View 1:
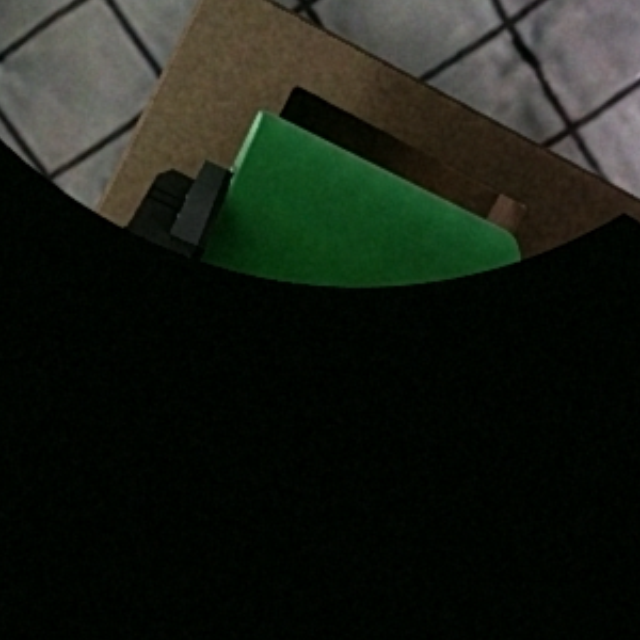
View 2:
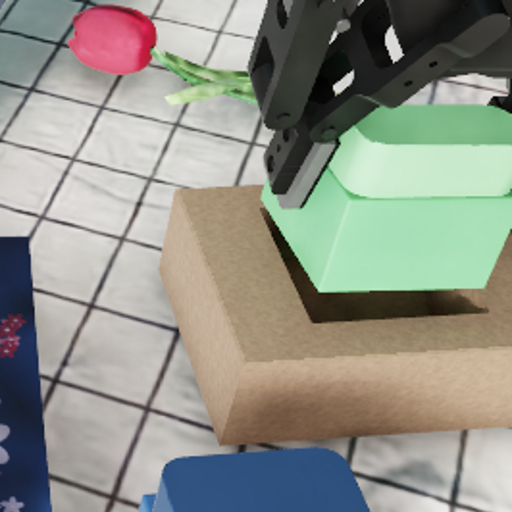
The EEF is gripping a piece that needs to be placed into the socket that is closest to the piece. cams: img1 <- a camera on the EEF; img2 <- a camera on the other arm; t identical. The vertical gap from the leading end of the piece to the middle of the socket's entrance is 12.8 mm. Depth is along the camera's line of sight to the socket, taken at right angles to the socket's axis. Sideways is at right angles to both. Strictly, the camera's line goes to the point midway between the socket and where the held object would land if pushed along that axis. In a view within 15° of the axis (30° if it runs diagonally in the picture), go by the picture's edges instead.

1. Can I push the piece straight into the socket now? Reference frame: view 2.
Not yet. Tilt the piece's rear end 7 deg toward the camera, pivoting on its leading end. Shift the piece 2.7 mm right and 7.5 mm away from the camera. Then slide it straight in.
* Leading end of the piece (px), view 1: [319, 281]
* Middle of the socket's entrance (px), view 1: [350, 260]
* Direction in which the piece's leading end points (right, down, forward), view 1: [-0.12, -0.11, 0.99]
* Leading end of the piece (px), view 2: [367, 241]
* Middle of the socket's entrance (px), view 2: [369, 257]
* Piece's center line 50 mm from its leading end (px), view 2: [410, 120]
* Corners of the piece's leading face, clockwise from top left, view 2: [259, 198], [411, 196], [485, 288], [318, 292]
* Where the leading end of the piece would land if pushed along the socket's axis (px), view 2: [357, 267]
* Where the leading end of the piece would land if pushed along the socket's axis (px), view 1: [319, 266]
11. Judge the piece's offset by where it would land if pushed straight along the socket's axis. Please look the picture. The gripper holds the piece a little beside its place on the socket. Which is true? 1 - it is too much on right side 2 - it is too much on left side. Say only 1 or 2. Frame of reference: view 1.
2
